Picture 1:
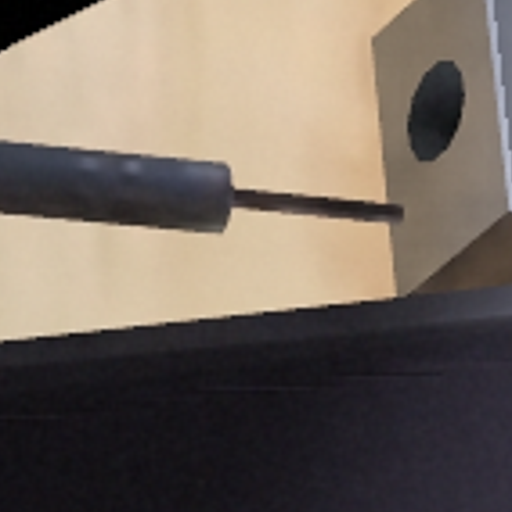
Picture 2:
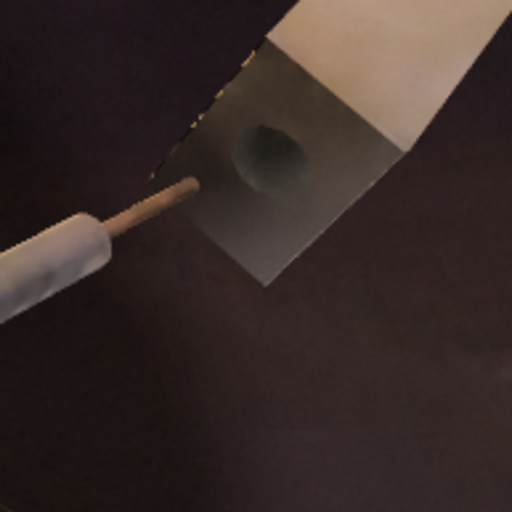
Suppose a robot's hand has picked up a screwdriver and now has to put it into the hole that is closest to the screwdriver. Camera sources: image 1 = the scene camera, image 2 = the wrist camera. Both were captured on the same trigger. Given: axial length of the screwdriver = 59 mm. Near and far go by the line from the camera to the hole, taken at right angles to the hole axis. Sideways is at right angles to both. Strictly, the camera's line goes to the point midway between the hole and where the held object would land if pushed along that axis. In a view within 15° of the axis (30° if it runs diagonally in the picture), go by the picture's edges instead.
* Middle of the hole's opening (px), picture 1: [435, 111]
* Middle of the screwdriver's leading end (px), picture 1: [400, 214]
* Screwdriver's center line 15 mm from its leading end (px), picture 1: [215, 197]
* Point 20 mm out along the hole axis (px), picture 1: [216, 49]
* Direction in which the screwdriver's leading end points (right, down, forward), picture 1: [0.92, 0.10, 0.38]
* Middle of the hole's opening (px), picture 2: [270, 162]
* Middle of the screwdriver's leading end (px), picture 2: [193, 184]
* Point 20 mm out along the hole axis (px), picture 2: [166, 285]
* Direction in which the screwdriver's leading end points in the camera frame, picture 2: [0.75, -0.32, 0.58]
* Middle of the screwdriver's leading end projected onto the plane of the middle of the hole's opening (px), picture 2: [200, 176]
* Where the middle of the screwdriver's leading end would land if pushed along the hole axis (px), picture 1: [415, 218]

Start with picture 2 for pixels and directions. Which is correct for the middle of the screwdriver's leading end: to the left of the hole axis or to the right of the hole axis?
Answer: Left

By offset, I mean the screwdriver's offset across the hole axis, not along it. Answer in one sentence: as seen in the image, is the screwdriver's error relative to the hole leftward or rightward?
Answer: Its error is leftward.

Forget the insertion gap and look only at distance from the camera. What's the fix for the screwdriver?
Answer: Move it toward the camera.

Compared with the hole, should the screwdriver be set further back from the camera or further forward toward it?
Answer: Further forward

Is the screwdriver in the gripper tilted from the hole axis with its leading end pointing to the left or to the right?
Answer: Right

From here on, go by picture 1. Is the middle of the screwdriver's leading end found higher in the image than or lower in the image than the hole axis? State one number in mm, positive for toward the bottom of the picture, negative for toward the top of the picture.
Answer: +8.6
